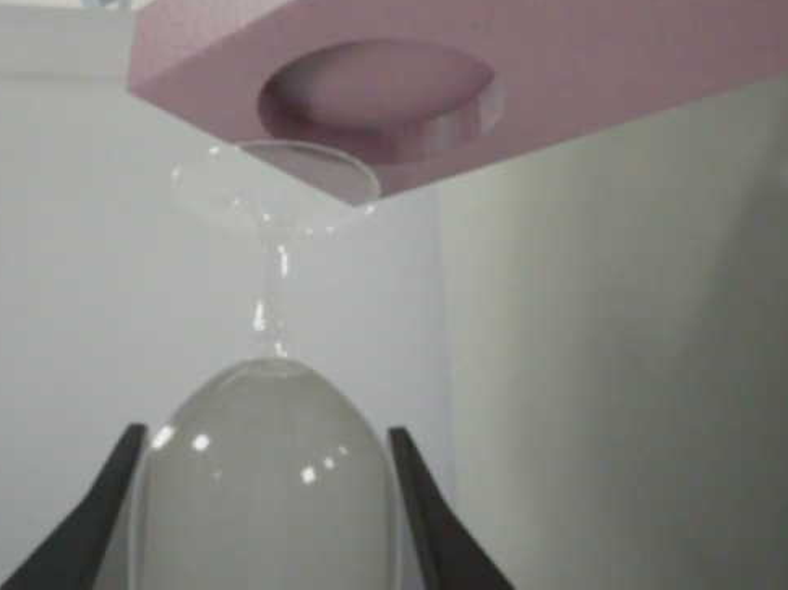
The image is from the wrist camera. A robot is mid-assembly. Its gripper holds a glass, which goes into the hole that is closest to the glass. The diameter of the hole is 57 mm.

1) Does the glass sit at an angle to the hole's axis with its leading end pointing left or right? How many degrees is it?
1° left
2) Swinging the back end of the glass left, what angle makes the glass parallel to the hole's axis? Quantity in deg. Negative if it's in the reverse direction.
1
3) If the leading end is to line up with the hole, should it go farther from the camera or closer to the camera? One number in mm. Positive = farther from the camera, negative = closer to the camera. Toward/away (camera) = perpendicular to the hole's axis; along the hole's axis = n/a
-32
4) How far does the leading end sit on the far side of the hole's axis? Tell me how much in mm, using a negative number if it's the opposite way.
32
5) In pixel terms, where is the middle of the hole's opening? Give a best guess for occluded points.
[378, 111]
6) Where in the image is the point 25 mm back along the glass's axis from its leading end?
[273, 278]
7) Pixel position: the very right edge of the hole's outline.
[502, 111]
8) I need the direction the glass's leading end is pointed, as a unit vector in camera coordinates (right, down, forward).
[0.01, -0.91, 0.42]
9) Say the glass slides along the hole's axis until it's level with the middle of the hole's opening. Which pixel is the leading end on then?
[275, 171]
